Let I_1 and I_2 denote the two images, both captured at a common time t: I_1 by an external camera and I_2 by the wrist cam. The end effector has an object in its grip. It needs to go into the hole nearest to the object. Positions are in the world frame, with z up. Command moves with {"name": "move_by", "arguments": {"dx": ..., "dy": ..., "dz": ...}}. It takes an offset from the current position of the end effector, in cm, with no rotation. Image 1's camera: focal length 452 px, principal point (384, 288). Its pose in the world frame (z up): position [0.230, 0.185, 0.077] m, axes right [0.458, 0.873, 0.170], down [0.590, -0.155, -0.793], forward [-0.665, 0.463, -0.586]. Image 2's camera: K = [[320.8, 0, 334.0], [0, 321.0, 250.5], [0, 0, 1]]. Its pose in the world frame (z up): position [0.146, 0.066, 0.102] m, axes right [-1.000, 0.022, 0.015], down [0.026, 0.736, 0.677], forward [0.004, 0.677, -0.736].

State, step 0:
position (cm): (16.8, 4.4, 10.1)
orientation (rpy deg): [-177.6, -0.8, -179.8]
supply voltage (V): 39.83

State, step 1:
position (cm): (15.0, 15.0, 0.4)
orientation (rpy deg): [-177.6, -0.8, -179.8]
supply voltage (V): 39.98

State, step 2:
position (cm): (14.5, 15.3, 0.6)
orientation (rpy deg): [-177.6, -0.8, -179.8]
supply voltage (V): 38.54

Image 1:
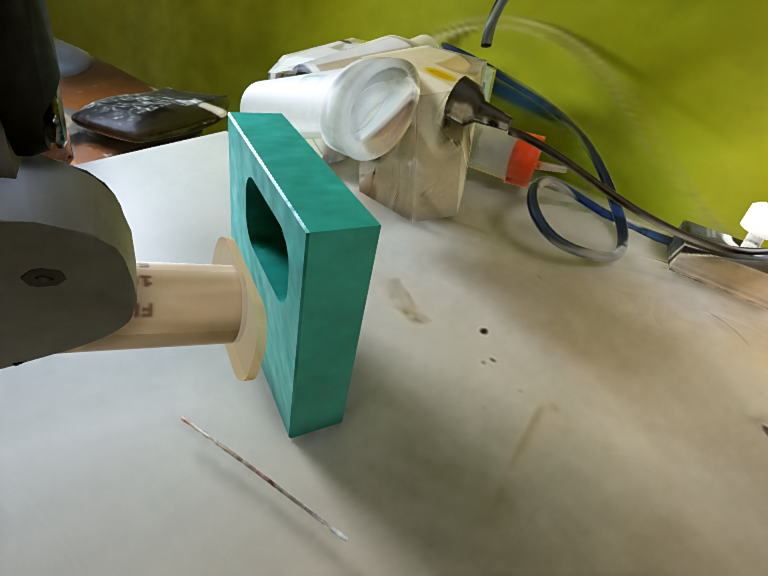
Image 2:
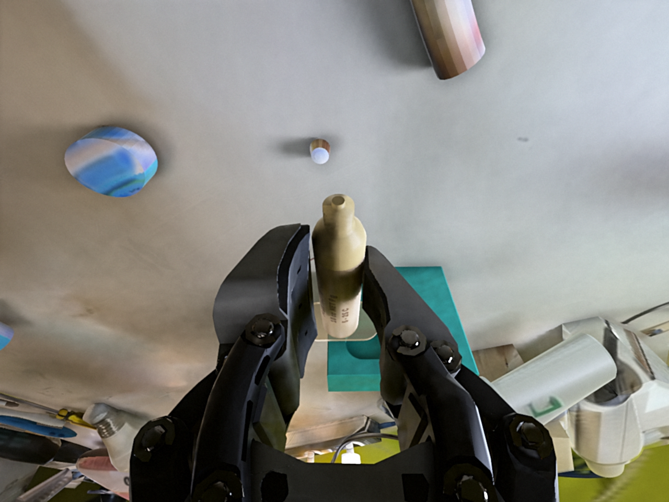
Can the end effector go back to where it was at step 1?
{"name": "move_by", "arguments": {"dx": 0.5, "dy": -0.3, "dz": -0.2}}

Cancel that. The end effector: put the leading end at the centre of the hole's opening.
{"name": "move_by", "arguments": {"dx": -2.4, "dy": 1.3, "dz": 0.3}}
